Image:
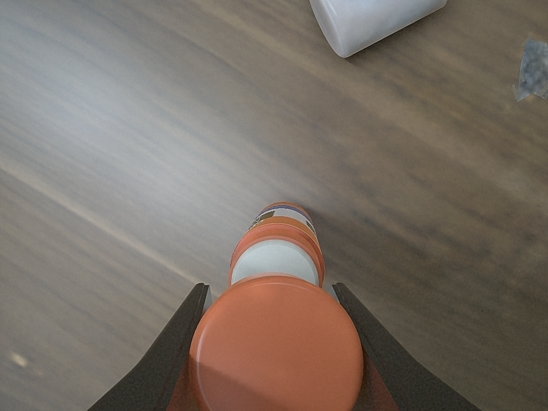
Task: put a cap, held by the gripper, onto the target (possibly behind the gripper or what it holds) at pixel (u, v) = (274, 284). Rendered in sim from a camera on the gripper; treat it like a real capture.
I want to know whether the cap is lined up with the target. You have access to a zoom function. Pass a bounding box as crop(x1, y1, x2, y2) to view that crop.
crop(110, 131, 390, 411)
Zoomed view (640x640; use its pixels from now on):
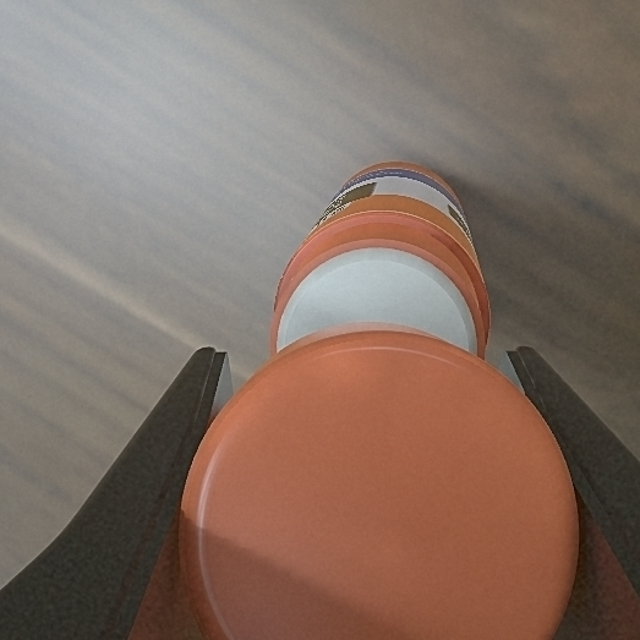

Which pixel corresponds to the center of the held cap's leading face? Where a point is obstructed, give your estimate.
[370, 480]

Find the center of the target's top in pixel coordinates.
[376, 351]

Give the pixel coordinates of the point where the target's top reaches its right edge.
[478, 352]

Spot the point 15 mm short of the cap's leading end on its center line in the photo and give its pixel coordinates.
[376, 512]

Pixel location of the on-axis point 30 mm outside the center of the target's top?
[362, 434]

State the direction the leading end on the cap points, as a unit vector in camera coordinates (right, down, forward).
[-0.03, 0.11, 0.99]

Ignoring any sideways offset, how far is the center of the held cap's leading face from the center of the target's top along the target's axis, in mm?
Can't tell exactly from nearly end-on: about 28 to 42 mm. A look from the side would settle it.

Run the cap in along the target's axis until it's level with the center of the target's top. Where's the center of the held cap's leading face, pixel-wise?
[382, 385]

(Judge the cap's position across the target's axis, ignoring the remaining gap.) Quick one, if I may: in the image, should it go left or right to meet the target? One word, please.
left

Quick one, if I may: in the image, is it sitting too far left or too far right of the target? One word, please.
right

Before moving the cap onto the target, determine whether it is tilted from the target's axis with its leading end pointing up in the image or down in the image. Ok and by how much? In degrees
11° down

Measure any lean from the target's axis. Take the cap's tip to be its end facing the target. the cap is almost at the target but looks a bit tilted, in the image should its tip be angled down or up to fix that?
its tip should be angled up.

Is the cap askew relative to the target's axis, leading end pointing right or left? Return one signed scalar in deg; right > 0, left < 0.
-4

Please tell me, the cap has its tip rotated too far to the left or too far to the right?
Too far to the left.

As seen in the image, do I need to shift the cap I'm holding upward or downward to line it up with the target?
upward

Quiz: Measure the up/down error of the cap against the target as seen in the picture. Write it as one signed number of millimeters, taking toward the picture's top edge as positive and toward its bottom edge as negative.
-4 mm
